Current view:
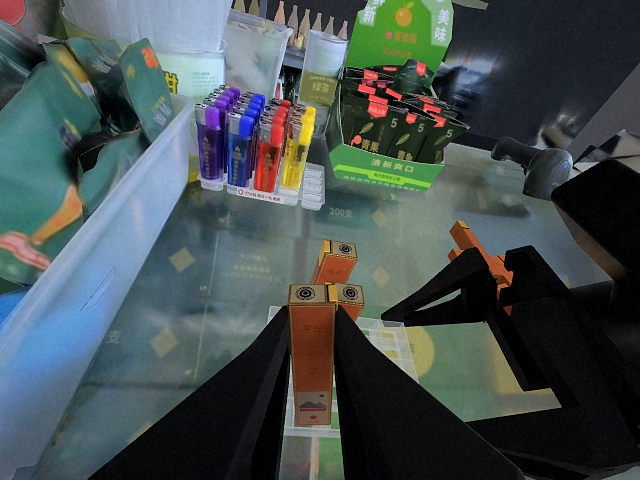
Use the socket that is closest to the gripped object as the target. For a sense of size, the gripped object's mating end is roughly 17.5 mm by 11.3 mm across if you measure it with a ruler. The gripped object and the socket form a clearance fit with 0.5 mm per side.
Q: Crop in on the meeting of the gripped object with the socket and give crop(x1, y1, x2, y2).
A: crop(290, 330, 430, 470)
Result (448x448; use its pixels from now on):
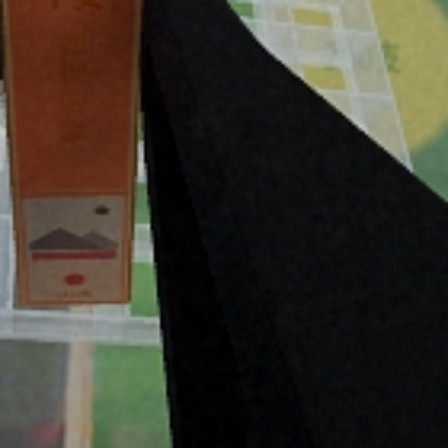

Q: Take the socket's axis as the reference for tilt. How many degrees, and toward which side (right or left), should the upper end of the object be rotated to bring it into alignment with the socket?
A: 13° to the right

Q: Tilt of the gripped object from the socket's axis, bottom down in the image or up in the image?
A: down

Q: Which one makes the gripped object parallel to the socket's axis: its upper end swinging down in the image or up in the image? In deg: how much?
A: 12° down

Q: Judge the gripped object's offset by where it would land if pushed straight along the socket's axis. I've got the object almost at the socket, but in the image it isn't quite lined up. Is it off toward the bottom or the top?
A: bottom

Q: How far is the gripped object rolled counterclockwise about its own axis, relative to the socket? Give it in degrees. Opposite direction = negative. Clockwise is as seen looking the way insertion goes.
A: -1

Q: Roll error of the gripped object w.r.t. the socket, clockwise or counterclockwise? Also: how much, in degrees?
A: 1° clockwise
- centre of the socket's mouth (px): [69, 265]
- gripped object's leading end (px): [74, 270]
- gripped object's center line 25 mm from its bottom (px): [73, 176]
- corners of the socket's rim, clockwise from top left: [16, 218], [122, 226], [125, 315], [12, 308]
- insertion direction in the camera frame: [-0.24, 0.72, 0.65]
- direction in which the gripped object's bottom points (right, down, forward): [-0.01, 0.86, 0.51]
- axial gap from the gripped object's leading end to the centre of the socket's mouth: 5.2 mm
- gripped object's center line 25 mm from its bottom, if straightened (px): [113, 214]
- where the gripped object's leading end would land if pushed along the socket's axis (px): [67, 280]
